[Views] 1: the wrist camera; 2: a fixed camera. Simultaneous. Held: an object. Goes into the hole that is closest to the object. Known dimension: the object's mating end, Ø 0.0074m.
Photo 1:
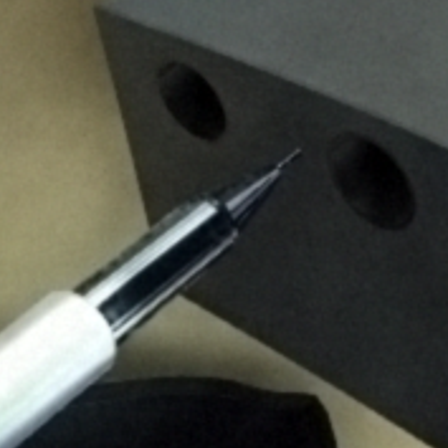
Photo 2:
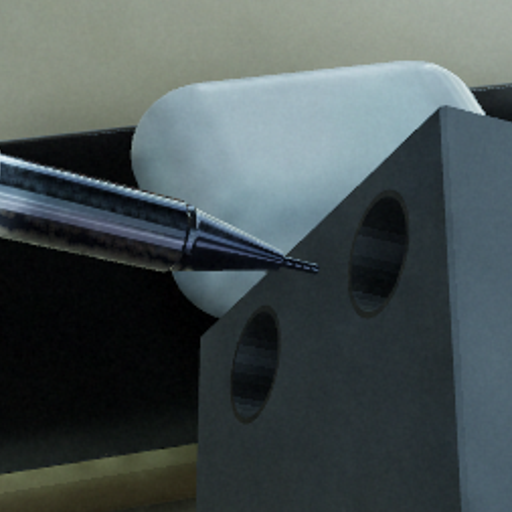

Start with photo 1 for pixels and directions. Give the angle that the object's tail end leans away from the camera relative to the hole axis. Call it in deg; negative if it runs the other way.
-1
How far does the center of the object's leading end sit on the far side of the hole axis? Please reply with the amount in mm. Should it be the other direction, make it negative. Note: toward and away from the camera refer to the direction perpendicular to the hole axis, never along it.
4.2
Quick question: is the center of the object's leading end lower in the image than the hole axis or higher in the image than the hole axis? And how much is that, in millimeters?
higher, 7.4 mm
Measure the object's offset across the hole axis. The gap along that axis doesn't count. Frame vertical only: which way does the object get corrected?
Toward the bottom
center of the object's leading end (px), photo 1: (298, 152)
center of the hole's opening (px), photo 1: (370, 181)
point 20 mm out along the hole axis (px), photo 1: (253, 279)
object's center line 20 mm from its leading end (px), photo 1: (181, 248)
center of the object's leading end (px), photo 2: (316, 269)
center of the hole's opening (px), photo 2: (377, 253)
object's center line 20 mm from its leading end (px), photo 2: (129, 225)
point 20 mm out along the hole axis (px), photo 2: (185, 212)
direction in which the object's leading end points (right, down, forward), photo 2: [0.83, 0.27, 0.48]
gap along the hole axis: 2.4 mm
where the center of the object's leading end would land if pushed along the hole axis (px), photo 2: (337, 273)
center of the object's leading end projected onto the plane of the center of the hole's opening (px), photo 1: (311, 142)
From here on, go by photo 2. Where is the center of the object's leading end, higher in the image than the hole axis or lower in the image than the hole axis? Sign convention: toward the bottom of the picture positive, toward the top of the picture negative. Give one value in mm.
2.7
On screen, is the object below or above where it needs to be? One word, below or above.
below
